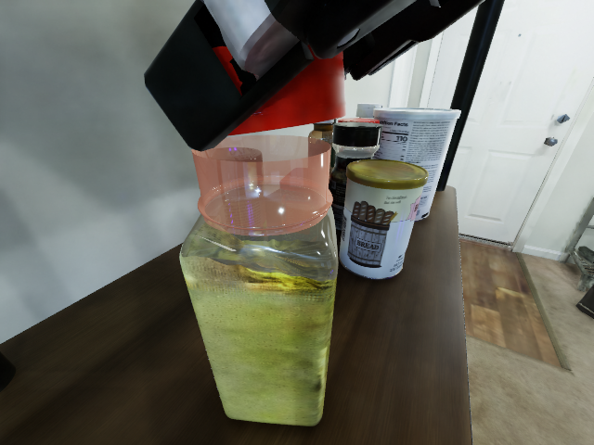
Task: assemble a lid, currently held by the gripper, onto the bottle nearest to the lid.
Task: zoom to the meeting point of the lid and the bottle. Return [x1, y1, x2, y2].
[150, 60, 380, 290]
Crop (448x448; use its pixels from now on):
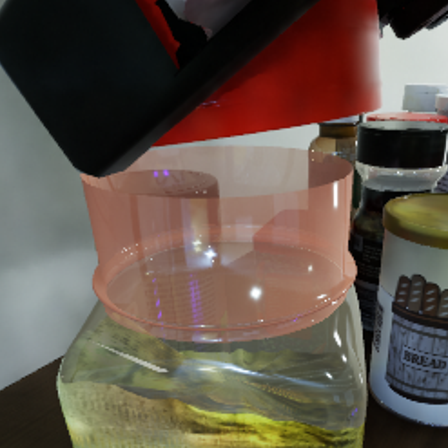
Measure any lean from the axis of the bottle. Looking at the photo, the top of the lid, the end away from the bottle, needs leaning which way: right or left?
right
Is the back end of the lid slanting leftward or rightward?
It slants leftward.
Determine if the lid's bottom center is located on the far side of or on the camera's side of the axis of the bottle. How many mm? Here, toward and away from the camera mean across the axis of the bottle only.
Far side, 4.7 mm
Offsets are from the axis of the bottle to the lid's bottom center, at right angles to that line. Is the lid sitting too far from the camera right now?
Yes
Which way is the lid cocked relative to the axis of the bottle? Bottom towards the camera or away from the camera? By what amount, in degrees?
Towards, 4°
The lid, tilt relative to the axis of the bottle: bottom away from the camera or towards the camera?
Towards
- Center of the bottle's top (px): (227, 259)
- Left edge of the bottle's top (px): (92, 266)
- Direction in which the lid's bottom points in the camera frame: [0.13, 0.90, 0.43]
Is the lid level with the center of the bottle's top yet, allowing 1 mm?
No
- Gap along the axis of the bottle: 24.4 mm
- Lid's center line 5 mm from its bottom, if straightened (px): (230, 98)
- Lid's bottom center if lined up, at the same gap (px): (218, 131)
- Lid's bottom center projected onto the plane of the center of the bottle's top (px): (238, 251)
